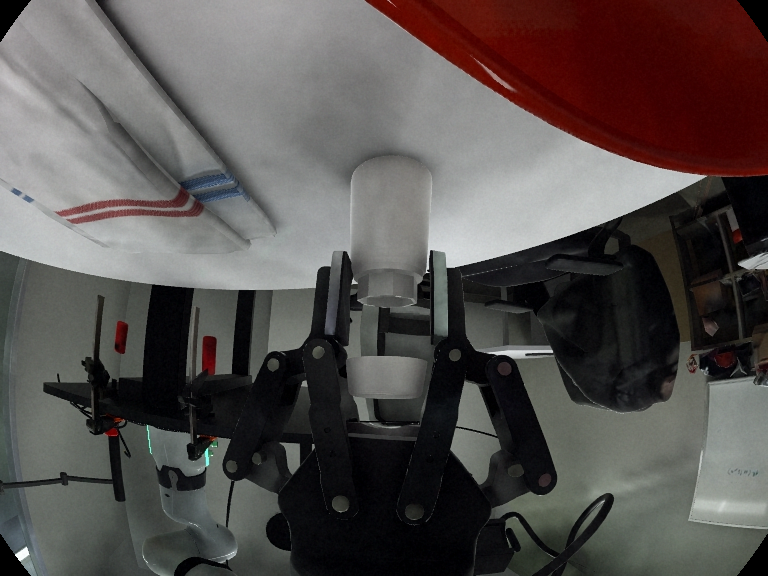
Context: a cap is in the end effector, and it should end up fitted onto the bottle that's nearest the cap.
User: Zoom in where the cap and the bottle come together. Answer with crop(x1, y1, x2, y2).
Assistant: crop(290, 220, 490, 420)
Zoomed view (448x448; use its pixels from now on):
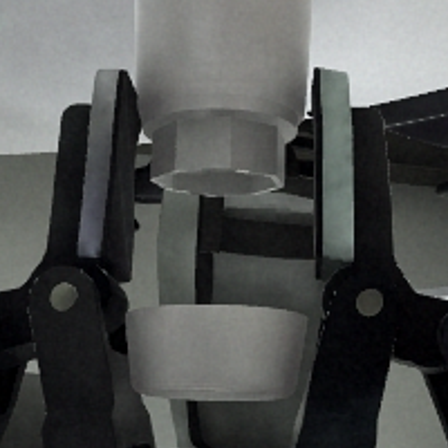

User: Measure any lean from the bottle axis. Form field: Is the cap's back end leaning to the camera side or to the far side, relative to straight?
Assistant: The back end leans 7.0° to the camera side.

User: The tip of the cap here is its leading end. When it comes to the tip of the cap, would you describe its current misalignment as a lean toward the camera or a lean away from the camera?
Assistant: Away

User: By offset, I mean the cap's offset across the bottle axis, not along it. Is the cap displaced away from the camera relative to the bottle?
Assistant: No

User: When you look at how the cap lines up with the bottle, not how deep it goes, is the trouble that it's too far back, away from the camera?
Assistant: No

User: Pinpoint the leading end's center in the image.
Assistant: (216, 319)

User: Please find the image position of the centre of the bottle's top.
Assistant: (218, 183)

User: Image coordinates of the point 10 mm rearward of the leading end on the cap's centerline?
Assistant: (214, 374)

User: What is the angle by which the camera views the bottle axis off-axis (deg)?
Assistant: 78.0

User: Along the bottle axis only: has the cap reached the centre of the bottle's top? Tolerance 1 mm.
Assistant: No

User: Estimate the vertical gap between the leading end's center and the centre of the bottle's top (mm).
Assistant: 28.3

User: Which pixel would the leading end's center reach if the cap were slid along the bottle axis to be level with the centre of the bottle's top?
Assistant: (220, 165)
